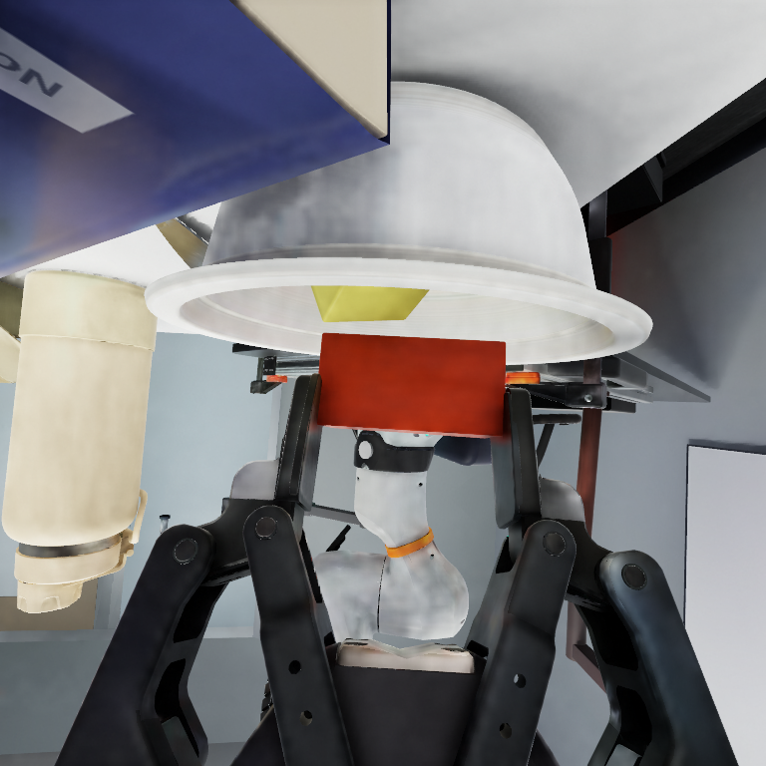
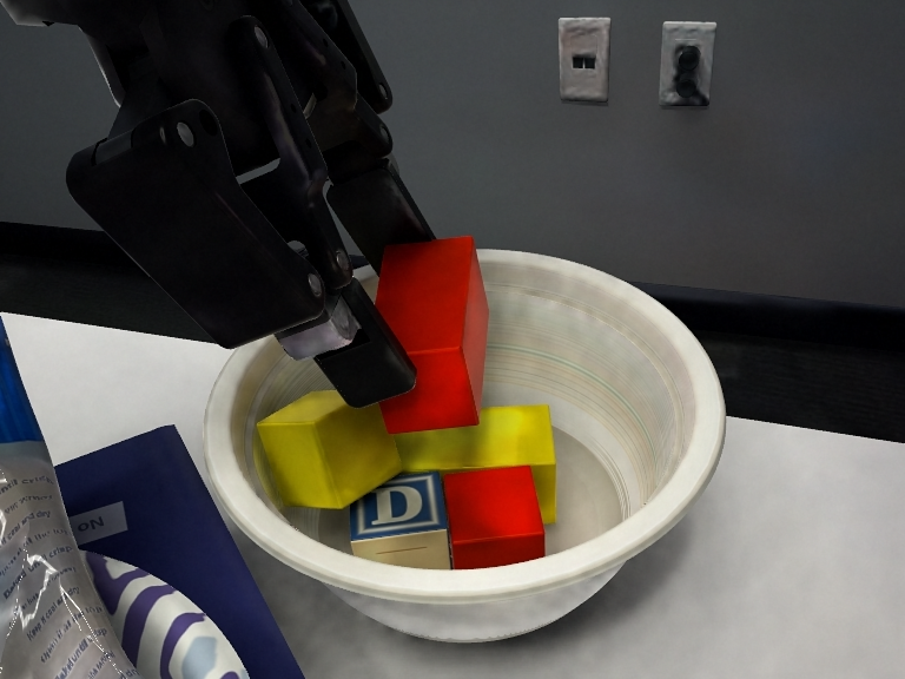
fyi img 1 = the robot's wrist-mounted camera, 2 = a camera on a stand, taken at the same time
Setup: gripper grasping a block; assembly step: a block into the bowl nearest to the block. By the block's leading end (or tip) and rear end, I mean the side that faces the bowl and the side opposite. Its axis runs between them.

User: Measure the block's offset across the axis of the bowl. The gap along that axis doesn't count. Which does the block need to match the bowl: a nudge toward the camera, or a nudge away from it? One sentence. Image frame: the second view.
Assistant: It needs a nudge toward the camera.

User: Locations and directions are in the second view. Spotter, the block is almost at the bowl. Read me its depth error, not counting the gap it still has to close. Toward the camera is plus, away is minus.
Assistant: -7.5 mm

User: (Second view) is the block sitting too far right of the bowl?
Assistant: no

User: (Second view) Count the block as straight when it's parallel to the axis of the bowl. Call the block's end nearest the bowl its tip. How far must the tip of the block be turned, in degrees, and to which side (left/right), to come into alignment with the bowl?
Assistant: 5 degrees, left
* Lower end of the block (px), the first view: (412, 345)
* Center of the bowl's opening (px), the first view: (393, 339)
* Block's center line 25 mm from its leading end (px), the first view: (407, 418)
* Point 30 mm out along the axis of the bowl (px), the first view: (387, 423)
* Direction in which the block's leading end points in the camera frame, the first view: [0.07, -0.99, 0.15]
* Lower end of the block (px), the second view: (441, 369)
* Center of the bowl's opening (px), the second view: (461, 390)
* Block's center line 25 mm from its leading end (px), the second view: (428, 304)
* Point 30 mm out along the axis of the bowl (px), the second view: (455, 311)
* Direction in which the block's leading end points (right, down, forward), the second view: [0.16, 0.78, 0.60]
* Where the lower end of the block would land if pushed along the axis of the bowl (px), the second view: (442, 375)
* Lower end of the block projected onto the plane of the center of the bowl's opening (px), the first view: (412, 338)
